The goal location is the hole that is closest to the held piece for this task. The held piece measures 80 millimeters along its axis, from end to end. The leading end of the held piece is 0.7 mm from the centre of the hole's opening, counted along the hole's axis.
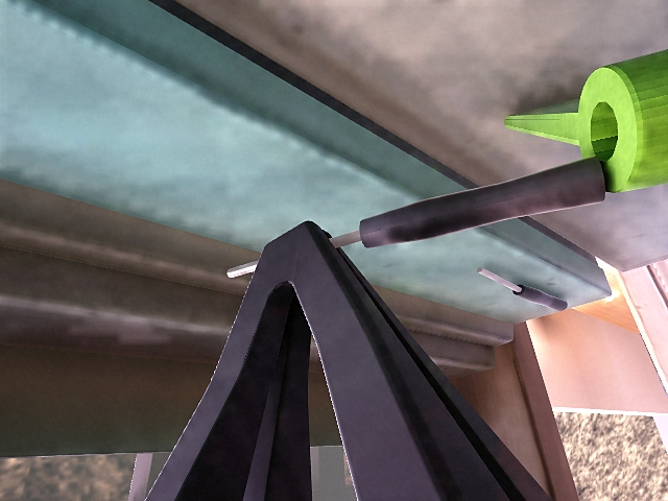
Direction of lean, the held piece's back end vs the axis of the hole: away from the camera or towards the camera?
Away

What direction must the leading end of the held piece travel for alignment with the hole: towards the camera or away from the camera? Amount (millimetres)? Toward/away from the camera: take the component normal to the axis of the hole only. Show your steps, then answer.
Leading end at [598, 178], hole at [603, 132]
Gap along the axis ≈ 0.7 mm
Pushed straight in, it lands at [603, 177]
Its miss has a component of 5.4 px away from the camera
Scale that way ≈ 3.12 px/mm
Offset = 5.4 / 3.12 = 1.7 mm
Answer: 1.7 mm towards

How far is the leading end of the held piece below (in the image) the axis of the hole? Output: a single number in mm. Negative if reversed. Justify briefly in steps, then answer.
Leading end at [598, 178], hole at [603, 132]
Gap along the axis ≈ 0.7 mm
Pushed straight in, it lands at [603, 177]
Its miss has a component of 44.4 px down in the image
Scale that way ≈ 6.67 px/mm
Offset = 44.4 / 6.67 = 6.7 mm
Answer: 6.7

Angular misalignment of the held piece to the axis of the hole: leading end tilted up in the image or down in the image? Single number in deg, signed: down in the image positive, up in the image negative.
-1
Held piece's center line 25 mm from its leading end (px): [435, 212]
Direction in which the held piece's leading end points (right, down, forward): [0.89, -0.16, -0.43]
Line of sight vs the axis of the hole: 68°
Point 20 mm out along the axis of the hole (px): [462, 163]
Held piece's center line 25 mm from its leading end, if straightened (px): [433, 210]
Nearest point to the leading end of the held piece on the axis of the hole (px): [597, 133]
